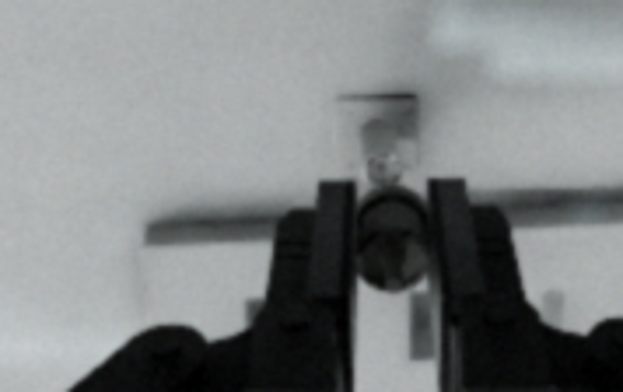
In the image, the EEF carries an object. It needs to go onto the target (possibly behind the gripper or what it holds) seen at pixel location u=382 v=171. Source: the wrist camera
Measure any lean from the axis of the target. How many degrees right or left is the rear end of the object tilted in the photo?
4° left.
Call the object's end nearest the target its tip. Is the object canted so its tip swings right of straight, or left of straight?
Right
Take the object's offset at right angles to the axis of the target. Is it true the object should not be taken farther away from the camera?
Yes
